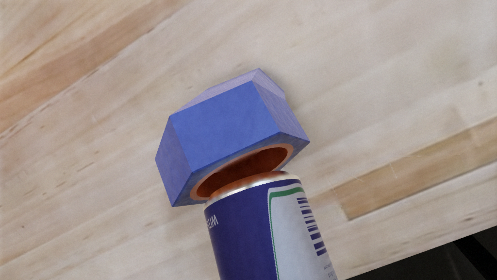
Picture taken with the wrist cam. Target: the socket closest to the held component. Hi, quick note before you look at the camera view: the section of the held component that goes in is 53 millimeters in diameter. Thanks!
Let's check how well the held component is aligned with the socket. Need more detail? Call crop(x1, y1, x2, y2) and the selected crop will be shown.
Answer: crop(120, 40, 360, 280)
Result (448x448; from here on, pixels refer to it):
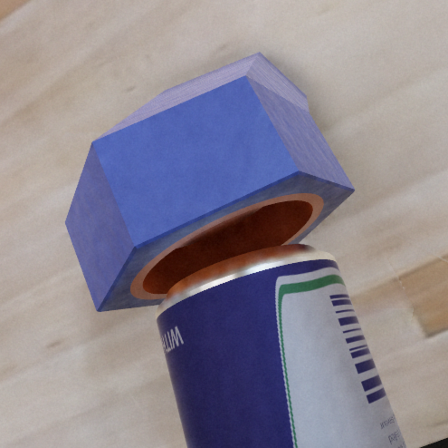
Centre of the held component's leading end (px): (241, 273)
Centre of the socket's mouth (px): (230, 250)
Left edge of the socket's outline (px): (146, 291)
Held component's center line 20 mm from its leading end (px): (262, 342)
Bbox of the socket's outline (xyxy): [142, 200, 312, 293]
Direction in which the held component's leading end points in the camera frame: [-0.29, -0.89, 0.36]
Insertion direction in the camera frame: [-0.42, -0.83, 0.35]
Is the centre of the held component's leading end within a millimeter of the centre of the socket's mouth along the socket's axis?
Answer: No
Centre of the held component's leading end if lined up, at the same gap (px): (242, 275)
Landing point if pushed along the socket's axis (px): (229, 247)
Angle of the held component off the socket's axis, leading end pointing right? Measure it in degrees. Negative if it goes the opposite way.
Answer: +8
